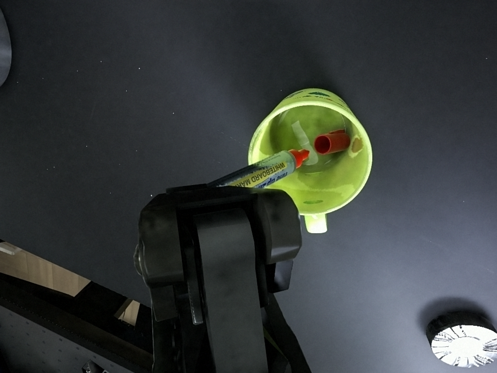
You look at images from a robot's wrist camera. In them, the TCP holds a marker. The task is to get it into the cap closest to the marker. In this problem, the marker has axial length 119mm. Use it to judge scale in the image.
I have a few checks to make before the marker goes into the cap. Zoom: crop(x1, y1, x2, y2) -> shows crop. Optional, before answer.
crop(270, 110, 370, 210)
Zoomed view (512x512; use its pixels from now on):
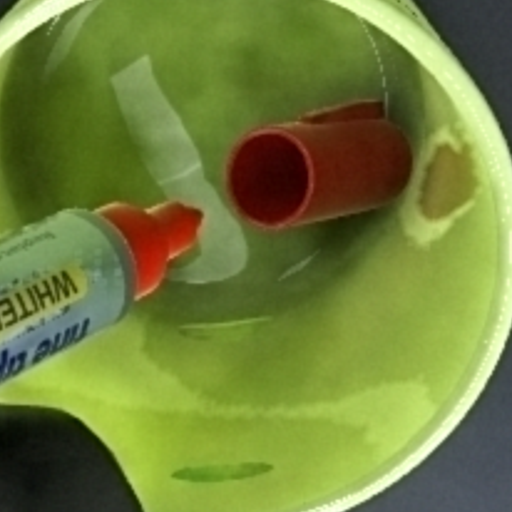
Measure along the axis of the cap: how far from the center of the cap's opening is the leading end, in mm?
30.5 mm
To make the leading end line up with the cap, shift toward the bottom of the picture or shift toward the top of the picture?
up
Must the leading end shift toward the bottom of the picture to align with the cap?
no
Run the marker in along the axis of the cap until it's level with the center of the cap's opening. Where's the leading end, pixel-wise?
(310, 194)
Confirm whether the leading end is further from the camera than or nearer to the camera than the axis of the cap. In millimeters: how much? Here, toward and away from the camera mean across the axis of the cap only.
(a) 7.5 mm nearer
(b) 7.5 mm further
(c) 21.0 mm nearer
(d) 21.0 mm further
a
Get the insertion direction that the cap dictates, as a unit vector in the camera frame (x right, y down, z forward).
[0.74, -0.19, 0.64]
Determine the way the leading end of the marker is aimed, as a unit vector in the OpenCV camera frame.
[0.72, -0.36, 0.59]
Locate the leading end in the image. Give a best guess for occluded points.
(200, 213)
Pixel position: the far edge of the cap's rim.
(231, 184)
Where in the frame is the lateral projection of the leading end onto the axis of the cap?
(157, 195)
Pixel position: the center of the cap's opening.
(268, 178)
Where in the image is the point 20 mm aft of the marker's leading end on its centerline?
(118, 253)
